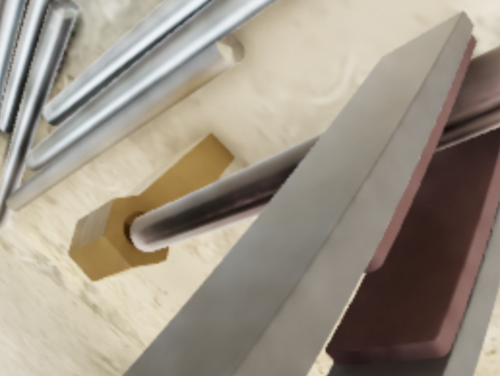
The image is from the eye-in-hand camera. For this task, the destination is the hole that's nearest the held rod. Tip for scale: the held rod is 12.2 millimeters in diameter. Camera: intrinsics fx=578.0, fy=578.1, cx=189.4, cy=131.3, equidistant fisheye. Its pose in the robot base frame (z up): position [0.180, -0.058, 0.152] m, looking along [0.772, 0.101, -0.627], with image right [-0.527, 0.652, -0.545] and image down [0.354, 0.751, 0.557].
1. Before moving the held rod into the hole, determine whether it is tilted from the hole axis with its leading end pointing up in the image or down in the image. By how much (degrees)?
2 degrees up

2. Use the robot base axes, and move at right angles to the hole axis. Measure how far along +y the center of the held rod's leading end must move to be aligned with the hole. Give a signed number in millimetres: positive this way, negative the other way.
-0.7

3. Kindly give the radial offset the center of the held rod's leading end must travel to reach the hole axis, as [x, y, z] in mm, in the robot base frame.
[0.0, -0.7, -3.9]

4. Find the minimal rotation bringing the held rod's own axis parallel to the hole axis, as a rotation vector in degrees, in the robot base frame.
[0, -3, 1]

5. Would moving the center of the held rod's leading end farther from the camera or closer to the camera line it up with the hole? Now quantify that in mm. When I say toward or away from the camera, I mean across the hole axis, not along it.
3.4 mm farther

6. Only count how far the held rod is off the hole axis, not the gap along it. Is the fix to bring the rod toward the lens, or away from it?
Away from the lens, 3.4 mm.

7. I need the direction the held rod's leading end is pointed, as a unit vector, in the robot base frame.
[1.00, -0.01, -0.05]

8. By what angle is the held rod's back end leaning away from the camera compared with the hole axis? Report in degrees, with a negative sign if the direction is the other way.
-2

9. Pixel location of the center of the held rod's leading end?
(145, 233)

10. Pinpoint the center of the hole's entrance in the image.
(140, 229)

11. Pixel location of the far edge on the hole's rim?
(155, 222)

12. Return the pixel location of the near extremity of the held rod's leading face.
(130, 240)

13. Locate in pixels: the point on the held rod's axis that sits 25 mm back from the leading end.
(182, 219)

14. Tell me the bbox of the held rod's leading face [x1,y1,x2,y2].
[129, 215, 161, 251]

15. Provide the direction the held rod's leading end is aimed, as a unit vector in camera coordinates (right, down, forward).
[-0.51, 0.32, 0.80]

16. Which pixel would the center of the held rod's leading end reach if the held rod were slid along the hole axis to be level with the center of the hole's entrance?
(135, 238)

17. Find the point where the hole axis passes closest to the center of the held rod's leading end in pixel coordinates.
(150, 224)
